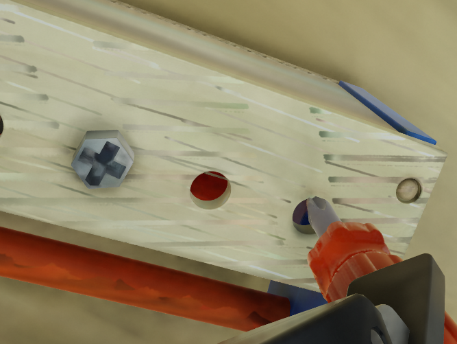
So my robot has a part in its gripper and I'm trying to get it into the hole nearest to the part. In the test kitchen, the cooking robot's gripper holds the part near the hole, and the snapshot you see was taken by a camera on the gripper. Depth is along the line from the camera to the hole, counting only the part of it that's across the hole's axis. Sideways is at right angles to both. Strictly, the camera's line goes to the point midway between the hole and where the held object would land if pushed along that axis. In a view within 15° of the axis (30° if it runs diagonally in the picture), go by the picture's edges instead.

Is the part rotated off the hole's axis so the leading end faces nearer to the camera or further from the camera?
Further

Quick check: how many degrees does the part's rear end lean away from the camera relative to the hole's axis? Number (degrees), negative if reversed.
-4

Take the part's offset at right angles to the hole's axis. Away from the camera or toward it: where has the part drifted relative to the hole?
Toward it

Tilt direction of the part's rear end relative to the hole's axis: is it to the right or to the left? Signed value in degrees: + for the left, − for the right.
0
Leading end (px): [312, 202]
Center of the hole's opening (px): [311, 216]
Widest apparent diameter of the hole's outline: 38 px
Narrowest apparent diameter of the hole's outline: 34 px
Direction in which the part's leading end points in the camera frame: [-0.22, -0.16, 0.96]
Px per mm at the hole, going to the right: 2.6
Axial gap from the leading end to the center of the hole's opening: 2.8 mm
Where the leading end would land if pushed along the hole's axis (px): [310, 199]
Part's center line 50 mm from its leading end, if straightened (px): [350, 261]
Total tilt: 4°
